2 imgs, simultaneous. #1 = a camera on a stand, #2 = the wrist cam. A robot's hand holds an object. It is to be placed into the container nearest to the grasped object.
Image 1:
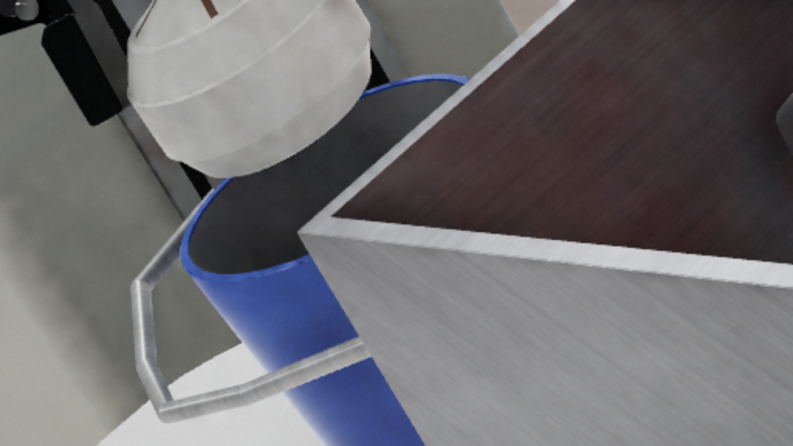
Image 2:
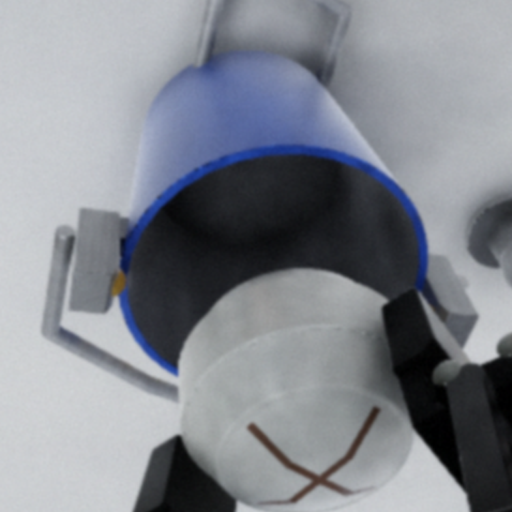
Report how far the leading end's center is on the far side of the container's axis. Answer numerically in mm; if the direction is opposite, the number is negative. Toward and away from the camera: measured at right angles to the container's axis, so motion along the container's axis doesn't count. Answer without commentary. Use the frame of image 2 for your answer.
+3
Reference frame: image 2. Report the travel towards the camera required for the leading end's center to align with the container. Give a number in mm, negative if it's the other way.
+3
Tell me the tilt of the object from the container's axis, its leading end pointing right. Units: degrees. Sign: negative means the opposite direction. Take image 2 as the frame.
+2
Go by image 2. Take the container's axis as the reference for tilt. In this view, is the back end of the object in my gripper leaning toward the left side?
Yes
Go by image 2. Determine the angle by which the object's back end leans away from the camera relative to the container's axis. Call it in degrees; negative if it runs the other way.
+2
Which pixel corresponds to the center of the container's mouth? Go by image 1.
[330, 173]
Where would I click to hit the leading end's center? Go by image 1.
[288, 120]
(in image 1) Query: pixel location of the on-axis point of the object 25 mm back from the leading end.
[218, 12]
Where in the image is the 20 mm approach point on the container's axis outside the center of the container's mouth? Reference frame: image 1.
[279, 87]
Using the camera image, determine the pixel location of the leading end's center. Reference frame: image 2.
[290, 338]
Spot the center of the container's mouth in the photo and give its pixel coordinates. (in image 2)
[276, 283]
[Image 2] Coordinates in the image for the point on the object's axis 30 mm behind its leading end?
[315, 460]
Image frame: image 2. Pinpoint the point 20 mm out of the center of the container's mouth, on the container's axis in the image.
[292, 347]
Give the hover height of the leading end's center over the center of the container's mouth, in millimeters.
14 mm
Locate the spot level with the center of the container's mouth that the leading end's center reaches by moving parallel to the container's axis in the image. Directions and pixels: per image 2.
[278, 293]
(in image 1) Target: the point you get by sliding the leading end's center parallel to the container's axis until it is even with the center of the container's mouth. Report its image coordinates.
[324, 181]
